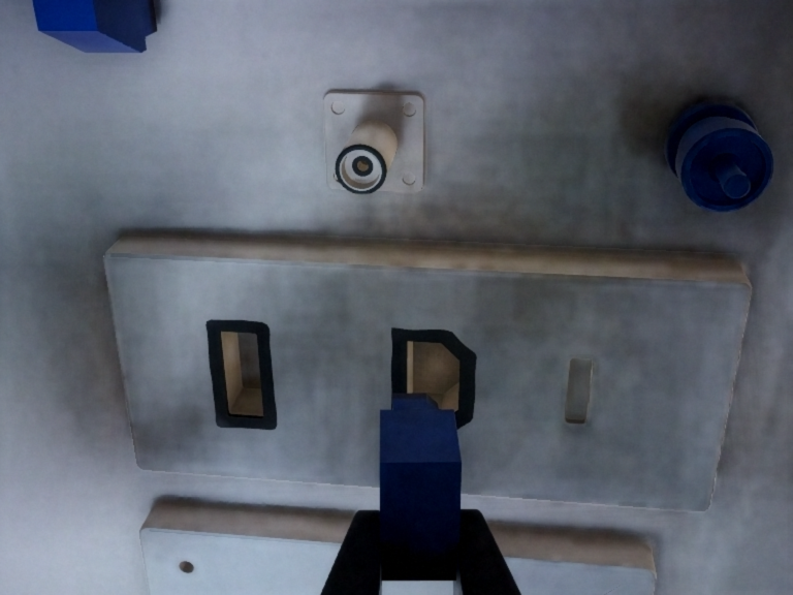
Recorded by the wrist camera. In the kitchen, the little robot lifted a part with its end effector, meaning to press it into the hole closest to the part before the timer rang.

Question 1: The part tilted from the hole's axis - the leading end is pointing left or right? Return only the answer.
left
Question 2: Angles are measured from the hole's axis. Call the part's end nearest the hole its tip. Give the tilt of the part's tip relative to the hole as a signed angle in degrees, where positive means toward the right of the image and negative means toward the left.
-6°
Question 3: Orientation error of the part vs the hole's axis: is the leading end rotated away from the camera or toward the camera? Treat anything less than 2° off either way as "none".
away
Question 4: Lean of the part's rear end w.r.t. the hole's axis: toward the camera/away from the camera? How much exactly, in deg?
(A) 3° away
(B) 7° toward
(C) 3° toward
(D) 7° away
B
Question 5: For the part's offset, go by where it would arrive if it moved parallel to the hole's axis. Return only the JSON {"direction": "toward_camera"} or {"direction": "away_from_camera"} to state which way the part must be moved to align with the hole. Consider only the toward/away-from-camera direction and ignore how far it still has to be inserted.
{"direction": "toward_camera"}
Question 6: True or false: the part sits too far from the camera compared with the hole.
True
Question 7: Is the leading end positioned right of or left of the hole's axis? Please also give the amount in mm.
left, 2 mm
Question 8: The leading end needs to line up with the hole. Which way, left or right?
right
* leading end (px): [414, 435]
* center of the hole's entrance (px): [432, 385]
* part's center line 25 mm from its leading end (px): [419, 516]
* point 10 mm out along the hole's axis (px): [427, 414]
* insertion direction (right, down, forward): [0.12, -0.44, 0.89]
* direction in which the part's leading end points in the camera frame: [-0.01, -0.35, 0.94]
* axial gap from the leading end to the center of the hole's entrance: 13 mm
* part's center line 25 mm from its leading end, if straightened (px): [398, 529]
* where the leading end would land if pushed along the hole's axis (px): [421, 396]
